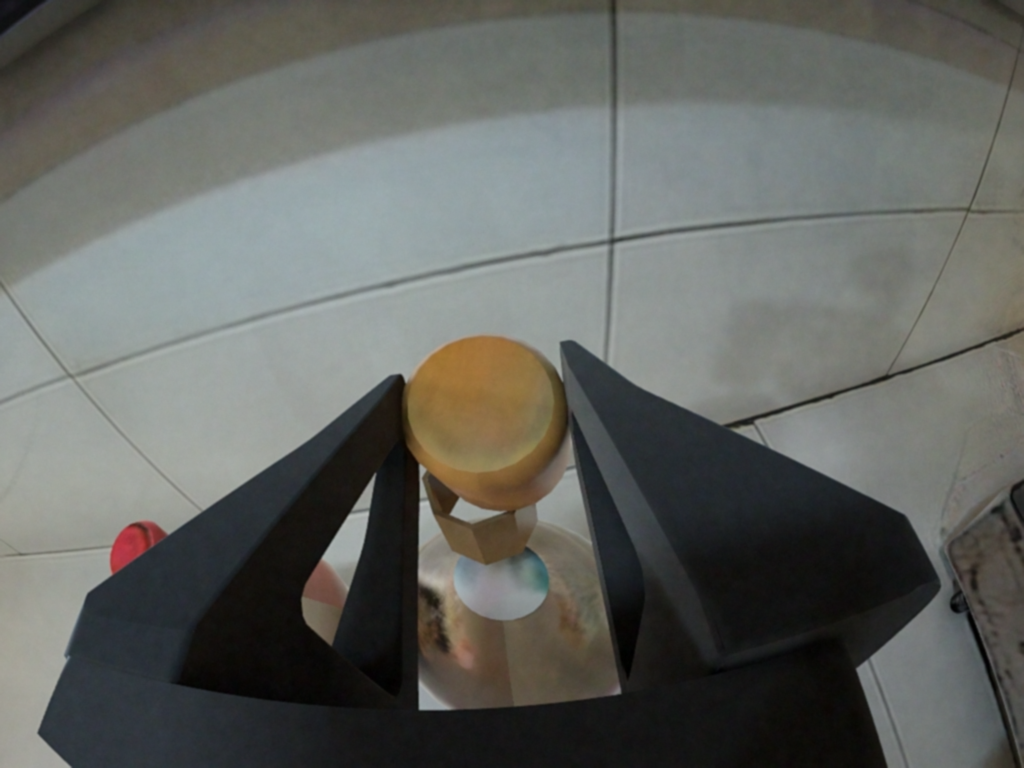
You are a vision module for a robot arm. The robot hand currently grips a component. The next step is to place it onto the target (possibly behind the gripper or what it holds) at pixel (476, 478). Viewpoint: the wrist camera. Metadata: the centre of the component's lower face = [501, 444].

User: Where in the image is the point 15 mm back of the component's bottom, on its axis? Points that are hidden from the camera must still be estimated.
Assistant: [494, 423]
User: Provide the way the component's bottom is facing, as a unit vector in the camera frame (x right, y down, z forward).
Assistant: [0.08, 0.41, 0.91]
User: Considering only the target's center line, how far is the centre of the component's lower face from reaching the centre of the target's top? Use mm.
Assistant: 7.6 mm
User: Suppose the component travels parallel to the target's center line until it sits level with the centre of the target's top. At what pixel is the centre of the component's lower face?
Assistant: [504, 460]
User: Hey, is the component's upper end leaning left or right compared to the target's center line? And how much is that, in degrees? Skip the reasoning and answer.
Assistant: 3° left
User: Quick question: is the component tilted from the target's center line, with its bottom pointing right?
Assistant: Yes
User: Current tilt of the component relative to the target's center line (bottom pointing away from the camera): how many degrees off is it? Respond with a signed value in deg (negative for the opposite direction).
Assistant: 16
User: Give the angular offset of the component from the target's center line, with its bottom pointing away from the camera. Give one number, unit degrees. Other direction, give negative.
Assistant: 16
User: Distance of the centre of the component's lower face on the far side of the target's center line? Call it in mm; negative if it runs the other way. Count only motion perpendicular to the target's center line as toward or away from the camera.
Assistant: 3.0
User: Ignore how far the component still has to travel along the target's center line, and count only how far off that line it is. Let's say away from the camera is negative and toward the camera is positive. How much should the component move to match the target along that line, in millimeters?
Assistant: +3.0 mm
